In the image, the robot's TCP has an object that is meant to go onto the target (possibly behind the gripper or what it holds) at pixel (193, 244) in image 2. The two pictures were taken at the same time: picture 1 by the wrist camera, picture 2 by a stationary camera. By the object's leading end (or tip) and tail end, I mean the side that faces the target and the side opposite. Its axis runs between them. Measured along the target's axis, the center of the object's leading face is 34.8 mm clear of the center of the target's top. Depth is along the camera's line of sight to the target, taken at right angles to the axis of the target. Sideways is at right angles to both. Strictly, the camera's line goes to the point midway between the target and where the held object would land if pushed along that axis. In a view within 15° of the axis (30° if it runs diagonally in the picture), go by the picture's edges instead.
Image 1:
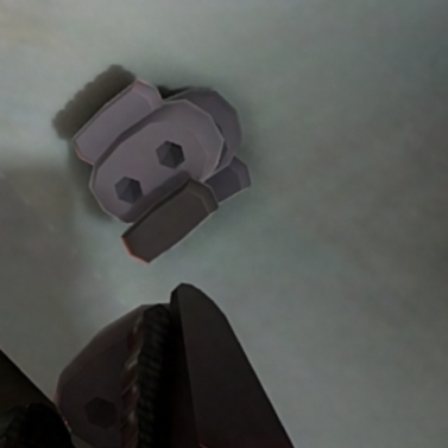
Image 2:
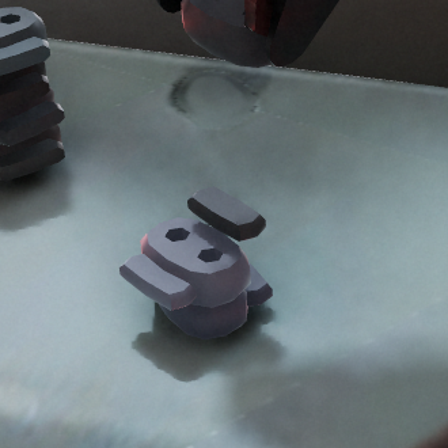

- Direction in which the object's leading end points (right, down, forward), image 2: [0.03, 0.81, 0.58]
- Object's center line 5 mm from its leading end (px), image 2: [238, 15]
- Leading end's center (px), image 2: [240, 42]
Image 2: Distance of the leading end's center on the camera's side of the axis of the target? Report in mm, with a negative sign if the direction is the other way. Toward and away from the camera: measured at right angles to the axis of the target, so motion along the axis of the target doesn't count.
-7.5
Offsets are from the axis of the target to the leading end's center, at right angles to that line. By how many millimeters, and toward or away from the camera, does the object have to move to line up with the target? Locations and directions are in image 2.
7.5 mm toward the camera.
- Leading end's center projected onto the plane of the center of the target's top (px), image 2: [250, 216]
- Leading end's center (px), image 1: [144, 362]
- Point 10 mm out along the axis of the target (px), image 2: [189, 196]
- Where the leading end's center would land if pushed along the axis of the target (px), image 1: [207, 236]
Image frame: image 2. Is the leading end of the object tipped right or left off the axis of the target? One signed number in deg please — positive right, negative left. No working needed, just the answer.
0
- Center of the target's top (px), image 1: [149, 172]
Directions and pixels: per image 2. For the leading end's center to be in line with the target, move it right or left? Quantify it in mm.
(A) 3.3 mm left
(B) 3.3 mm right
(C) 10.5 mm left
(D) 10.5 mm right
C
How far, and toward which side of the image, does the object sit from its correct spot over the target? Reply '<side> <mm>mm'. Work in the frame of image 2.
right 10.5mm
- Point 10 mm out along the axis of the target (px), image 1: [130, 200]
